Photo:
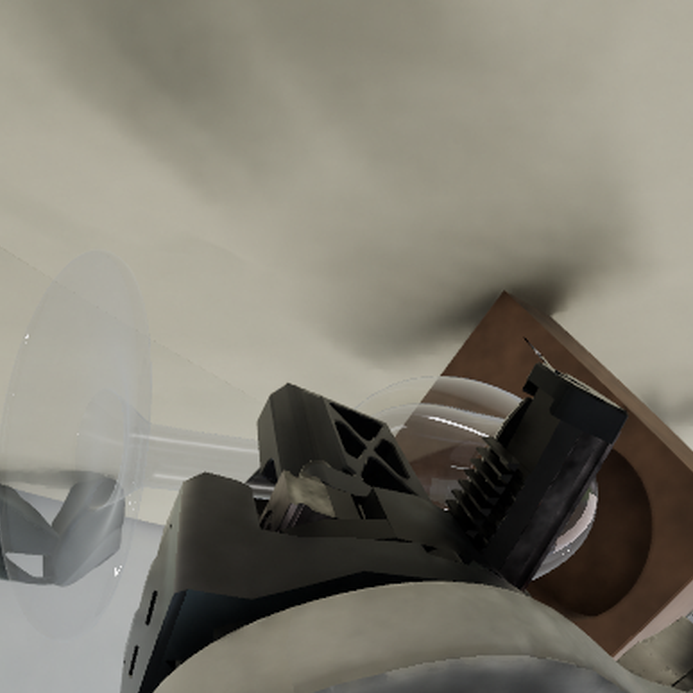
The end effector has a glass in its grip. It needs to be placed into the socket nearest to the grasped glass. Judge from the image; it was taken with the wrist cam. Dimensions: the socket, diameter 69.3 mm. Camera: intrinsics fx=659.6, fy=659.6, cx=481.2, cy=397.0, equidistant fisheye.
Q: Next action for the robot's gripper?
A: Swing the glass's tail end 2 deg up in the image and 6 deg away from the camera, pivoting on its leading end. Move the glass 10.3 mm down in the image and 14.2 mm toward the camera. Then push it straight in.
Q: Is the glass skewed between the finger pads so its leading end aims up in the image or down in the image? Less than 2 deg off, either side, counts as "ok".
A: ok
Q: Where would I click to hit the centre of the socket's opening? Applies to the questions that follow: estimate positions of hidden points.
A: (566, 528)
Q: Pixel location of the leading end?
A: (526, 496)
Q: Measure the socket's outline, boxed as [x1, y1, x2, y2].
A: [491, 437, 652, 621]
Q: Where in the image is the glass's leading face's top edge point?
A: (534, 419)
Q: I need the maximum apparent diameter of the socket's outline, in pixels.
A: 184
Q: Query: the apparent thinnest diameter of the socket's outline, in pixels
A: 159
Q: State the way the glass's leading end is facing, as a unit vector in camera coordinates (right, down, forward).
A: [0.53, 0.17, 0.83]
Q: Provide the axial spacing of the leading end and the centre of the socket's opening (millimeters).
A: 8.2
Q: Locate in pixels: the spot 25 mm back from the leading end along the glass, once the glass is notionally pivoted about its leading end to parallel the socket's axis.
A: (486, 489)
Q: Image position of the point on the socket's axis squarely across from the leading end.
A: (555, 527)
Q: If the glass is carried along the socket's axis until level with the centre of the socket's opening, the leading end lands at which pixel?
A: (538, 497)
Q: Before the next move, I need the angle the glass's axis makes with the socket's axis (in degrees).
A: 6
